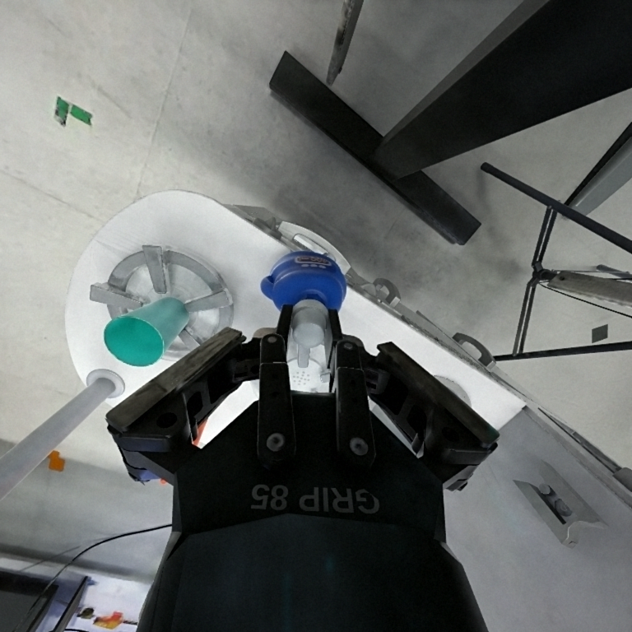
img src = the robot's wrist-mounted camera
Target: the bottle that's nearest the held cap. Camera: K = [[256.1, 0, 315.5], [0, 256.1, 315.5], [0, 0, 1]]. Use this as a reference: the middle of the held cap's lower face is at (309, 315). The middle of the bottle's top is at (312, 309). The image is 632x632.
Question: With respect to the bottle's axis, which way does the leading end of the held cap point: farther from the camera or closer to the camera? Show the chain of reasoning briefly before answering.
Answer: If it were straight, the held cap would be seen about 22° from end-on
It's seen about 32° from end-on
Its tail end leans 32 - 22 = 10° farther from the camera, so its leading end points closer to the camera
So: closer

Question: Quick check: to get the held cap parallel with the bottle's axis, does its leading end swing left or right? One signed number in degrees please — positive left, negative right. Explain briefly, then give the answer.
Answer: Leading end at (309, 315)
20 mm back along its center line: (308, 332)
If it were straight, that would be at (310, 327)
The difference has a component of 2.6 px left
At about 1.66 px/mm, that's 2.6 / 1.66 = 1.6 mm
Its tail end leans asin(1.6 / 20) = 5° that way, so its leading end points right
So: 5
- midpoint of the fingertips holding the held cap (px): (308, 318)
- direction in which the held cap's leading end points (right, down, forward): [0.02, -0.53, 0.85]
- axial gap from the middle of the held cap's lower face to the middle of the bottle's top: 9.1 mm
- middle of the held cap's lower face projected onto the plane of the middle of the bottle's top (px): (309, 310)
